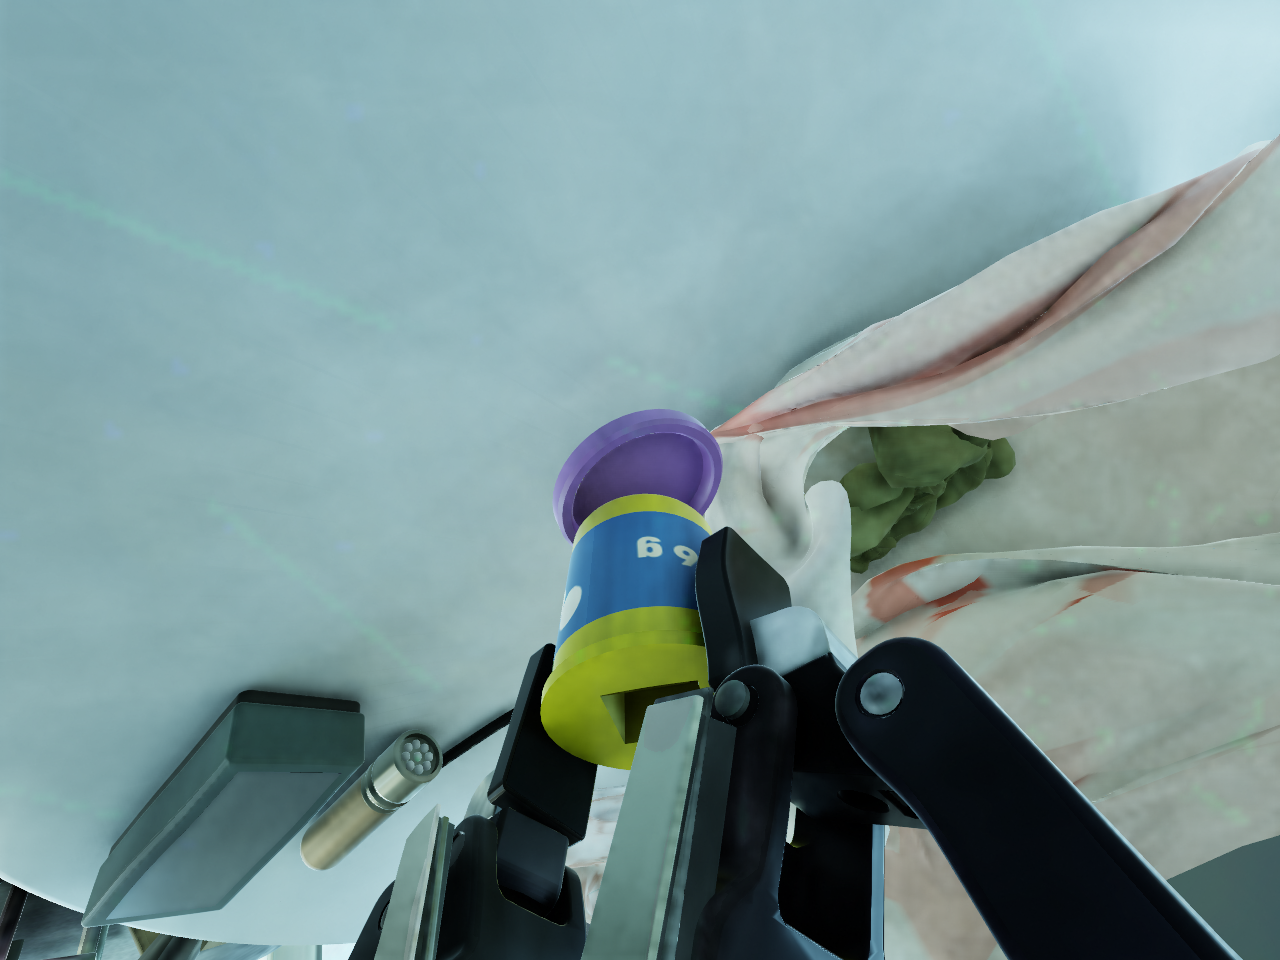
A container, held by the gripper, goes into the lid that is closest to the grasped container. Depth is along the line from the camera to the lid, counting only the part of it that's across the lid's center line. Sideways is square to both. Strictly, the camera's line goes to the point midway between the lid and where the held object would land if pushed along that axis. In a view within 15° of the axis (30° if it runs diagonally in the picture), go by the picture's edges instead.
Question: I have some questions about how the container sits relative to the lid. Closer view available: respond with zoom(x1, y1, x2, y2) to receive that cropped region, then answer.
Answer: zoom(430, 270, 880, 720)
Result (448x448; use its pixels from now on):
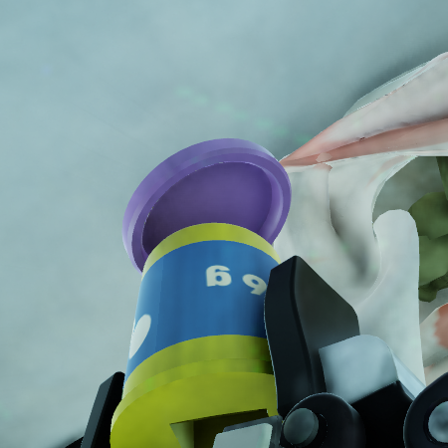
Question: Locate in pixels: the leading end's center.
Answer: (212, 275)
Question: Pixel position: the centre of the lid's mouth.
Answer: (214, 226)
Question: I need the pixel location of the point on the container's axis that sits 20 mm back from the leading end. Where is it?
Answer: (215, 334)
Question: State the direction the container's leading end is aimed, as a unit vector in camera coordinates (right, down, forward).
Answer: [-0.03, -0.61, 0.79]
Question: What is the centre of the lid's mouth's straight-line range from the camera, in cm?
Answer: 15.2 cm
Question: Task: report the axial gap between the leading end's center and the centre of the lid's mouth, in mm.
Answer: 13
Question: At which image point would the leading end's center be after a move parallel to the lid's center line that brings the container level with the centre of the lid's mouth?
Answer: (194, 243)
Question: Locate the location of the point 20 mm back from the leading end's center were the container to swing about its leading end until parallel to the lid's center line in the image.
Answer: (244, 333)
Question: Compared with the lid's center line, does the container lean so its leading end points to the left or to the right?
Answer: right
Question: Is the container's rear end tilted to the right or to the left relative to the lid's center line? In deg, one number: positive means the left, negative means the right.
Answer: 18
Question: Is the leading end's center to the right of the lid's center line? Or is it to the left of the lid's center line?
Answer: left
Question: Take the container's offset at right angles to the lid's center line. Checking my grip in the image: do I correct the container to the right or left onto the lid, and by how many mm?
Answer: Right, 7 mm
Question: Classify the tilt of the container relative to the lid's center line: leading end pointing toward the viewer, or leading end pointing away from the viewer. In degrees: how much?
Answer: 12 degrees away
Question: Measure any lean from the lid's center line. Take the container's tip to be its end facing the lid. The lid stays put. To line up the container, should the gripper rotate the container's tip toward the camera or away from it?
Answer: Rotate the tip 12° toward the camera.
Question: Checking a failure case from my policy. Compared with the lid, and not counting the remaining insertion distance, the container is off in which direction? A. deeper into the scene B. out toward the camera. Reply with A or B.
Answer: A
